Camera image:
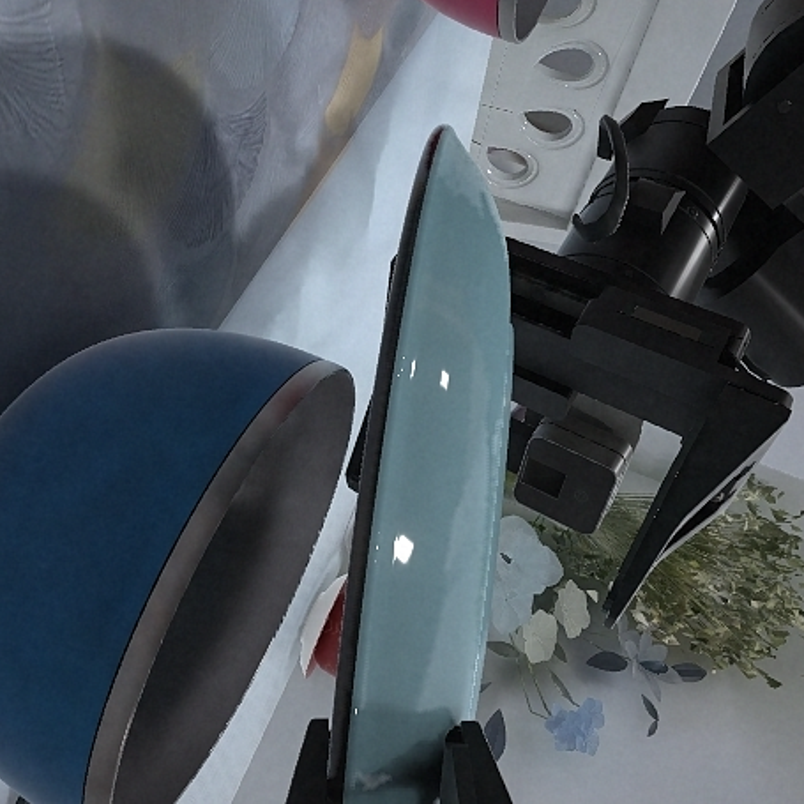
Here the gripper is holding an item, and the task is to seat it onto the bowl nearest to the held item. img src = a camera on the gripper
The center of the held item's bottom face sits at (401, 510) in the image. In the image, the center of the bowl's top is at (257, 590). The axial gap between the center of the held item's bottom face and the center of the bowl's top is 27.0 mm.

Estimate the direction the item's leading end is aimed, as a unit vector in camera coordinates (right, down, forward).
[-0.99, -0.11, 0.09]

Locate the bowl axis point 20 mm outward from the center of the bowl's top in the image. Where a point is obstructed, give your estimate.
(328, 622)

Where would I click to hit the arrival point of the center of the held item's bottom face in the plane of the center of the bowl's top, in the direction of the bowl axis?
(302, 468)

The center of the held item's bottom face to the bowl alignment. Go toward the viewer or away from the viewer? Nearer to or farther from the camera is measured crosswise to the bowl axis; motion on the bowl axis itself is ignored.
Away

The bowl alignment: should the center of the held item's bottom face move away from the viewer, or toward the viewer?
Away

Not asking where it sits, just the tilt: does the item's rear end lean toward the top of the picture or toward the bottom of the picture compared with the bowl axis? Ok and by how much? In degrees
15° up

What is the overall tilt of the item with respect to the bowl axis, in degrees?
15
